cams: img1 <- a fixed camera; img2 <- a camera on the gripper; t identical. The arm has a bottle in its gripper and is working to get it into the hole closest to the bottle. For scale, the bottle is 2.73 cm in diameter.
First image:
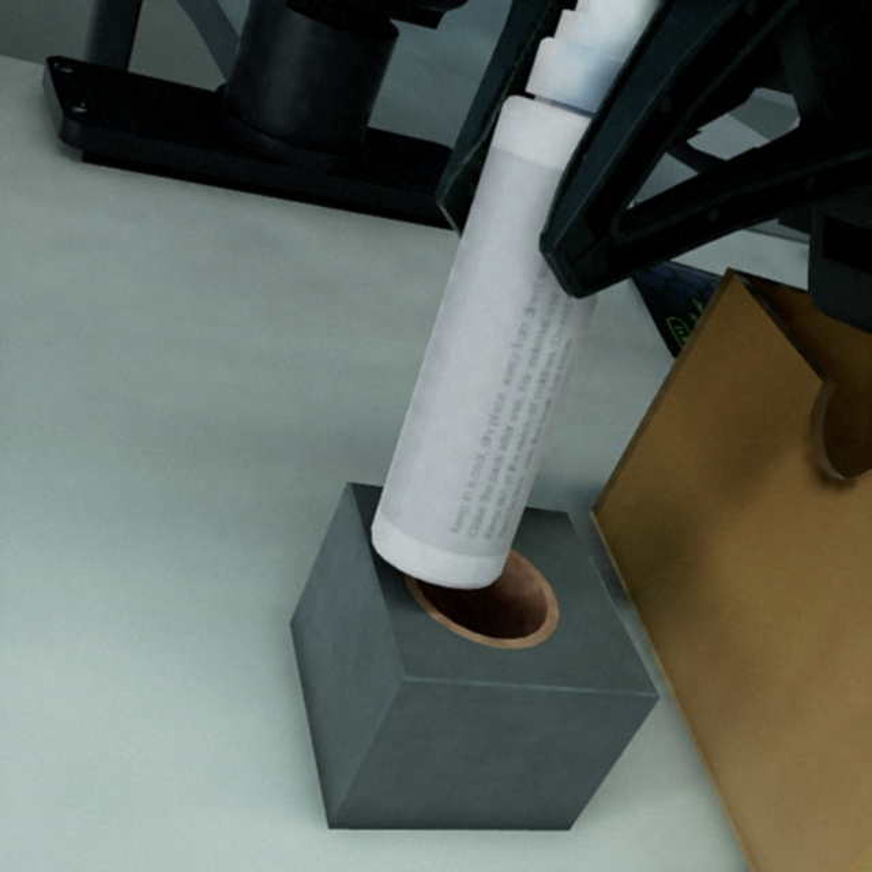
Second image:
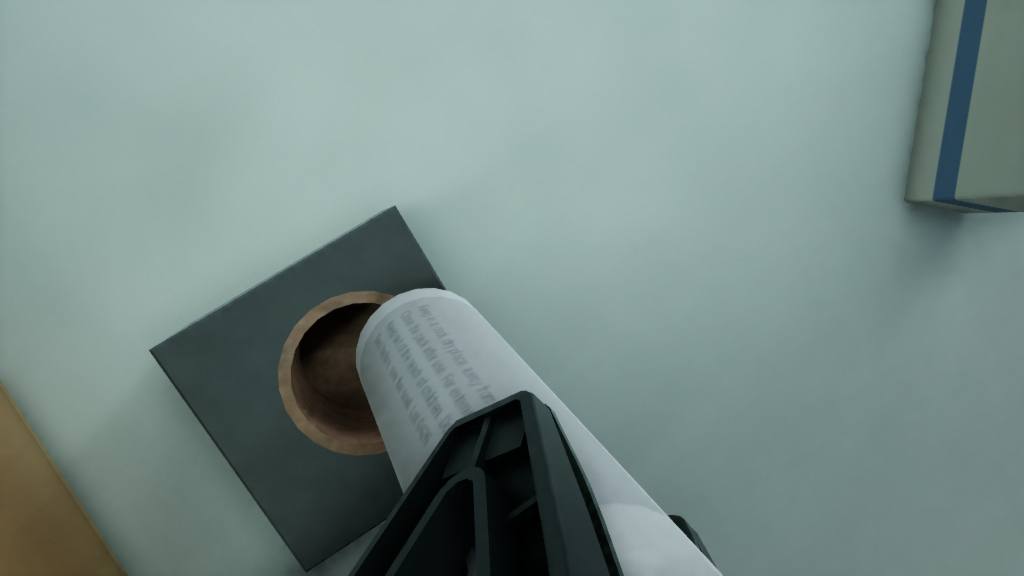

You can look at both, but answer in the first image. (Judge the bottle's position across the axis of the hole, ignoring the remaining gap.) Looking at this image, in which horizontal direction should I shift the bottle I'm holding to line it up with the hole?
To the right.

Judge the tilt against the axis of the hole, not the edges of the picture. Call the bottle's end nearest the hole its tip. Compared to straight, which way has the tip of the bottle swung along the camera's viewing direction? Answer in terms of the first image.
Toward the camera

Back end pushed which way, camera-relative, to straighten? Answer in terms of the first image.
Toward the camera.

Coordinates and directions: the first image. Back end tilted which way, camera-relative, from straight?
Away from the camera.

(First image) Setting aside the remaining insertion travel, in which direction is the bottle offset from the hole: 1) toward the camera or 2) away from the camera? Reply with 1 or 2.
1

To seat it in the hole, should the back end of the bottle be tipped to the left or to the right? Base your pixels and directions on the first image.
right
